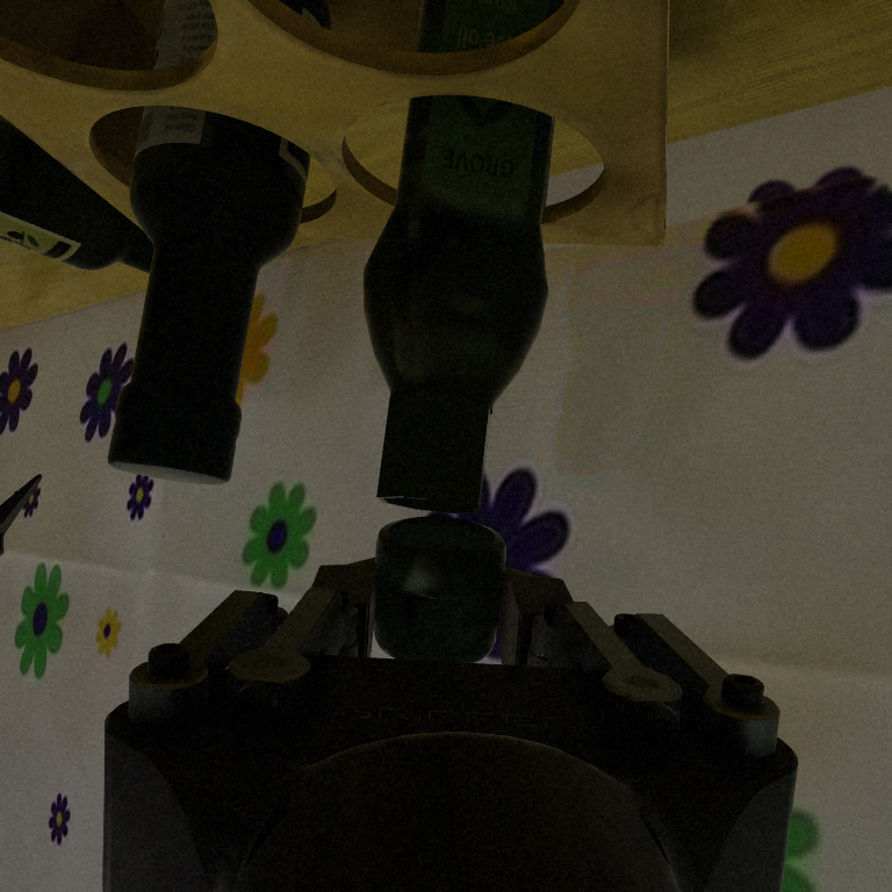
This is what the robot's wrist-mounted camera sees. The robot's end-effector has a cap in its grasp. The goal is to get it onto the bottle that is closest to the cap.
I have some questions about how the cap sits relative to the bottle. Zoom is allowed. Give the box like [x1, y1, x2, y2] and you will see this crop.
[340, 410, 600, 670]
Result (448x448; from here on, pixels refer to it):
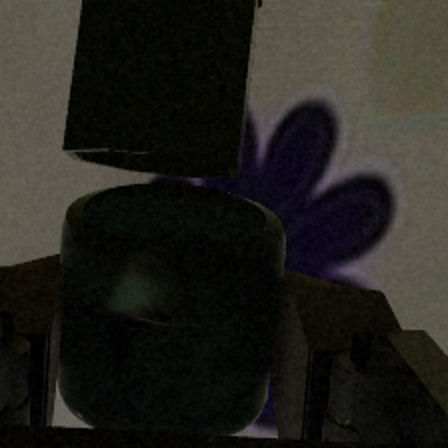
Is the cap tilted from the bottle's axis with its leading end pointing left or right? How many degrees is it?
Left, 2.6°
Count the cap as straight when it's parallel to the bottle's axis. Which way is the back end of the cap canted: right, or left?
It's canted right.
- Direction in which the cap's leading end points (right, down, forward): [0.07, -0.97, -0.25]
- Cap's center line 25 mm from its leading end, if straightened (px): (154, 393)
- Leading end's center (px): (175, 213)
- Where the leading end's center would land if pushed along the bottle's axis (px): (180, 167)
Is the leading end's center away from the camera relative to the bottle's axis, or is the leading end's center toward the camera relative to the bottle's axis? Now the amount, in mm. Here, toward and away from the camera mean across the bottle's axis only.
Hard to tell from this view: probably between 9.0 mm toward and 2.0 mm away. A closer look or another angle would help.
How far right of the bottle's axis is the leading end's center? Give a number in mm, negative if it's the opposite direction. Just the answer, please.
4.0
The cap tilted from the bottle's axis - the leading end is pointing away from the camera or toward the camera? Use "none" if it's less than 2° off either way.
Toward
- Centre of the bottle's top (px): (153, 164)
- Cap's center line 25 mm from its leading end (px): (163, 375)
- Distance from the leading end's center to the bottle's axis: 4.0 mm
